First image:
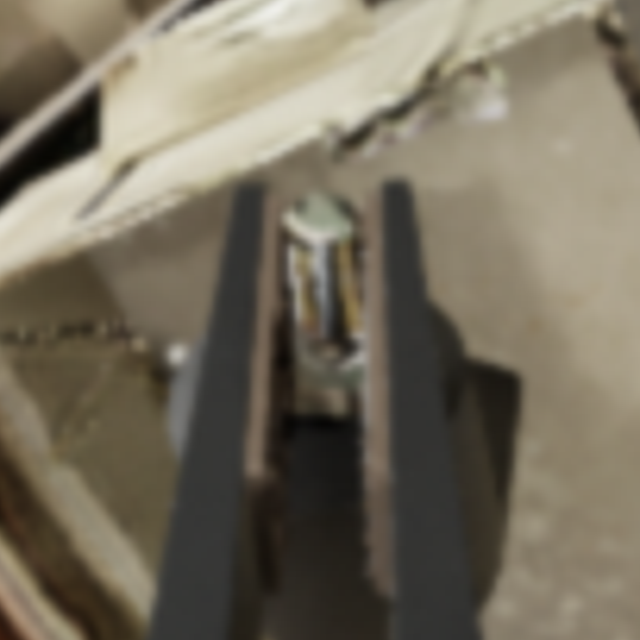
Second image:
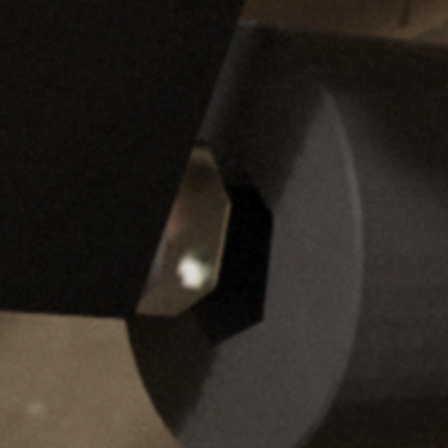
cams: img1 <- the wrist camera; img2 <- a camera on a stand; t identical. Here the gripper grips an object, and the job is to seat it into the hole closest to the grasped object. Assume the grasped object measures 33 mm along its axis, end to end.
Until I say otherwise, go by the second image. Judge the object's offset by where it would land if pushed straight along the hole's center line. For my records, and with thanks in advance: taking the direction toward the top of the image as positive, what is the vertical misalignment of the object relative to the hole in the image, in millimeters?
+2.0 mm
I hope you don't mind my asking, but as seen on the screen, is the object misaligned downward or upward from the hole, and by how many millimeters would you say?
Upward, 2.0 mm
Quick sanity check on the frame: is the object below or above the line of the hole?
Above
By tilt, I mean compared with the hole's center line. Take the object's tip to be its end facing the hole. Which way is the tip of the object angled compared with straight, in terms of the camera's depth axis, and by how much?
Toward the camera, 7°
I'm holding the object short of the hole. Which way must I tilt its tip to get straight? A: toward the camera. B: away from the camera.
B
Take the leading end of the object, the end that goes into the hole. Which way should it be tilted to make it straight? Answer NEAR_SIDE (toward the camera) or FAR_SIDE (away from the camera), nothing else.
FAR_SIDE
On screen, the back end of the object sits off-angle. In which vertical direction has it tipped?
Up
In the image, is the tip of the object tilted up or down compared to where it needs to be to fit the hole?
down
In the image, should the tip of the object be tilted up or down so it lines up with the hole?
up
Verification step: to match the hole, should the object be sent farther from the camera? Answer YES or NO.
NO
